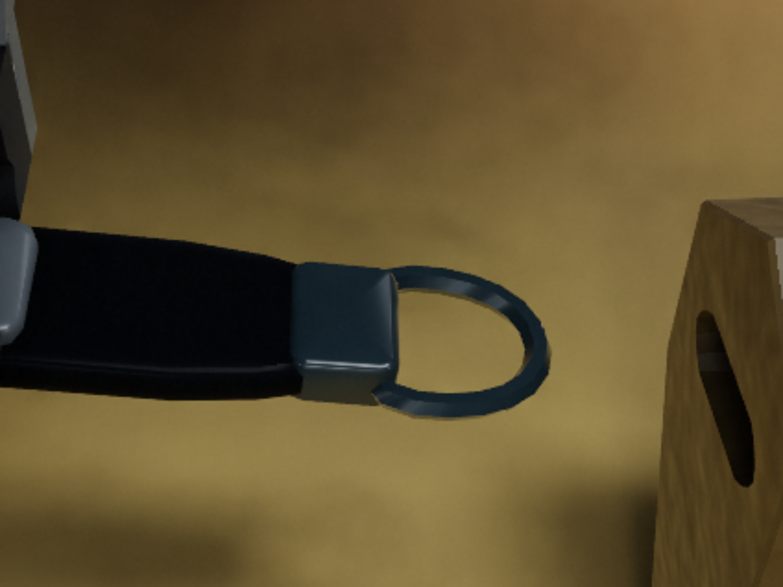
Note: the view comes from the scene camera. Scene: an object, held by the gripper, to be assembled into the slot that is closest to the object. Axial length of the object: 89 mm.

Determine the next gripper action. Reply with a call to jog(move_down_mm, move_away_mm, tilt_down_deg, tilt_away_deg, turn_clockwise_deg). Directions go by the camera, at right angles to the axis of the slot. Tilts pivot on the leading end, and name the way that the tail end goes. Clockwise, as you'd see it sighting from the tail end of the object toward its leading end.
jog(5.5, -4.4, 8, -1, 0)
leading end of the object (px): (552, 351)
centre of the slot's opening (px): (723, 396)
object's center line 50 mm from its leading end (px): (46, 307)
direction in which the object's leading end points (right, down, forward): [0.99, 0.07, 0.15]
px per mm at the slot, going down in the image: 10.0
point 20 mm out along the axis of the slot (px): (529, 407)
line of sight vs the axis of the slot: 72.2°
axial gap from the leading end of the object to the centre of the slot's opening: 16.5 mm
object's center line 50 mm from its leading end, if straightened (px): (46, 376)
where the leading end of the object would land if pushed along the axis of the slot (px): (708, 343)
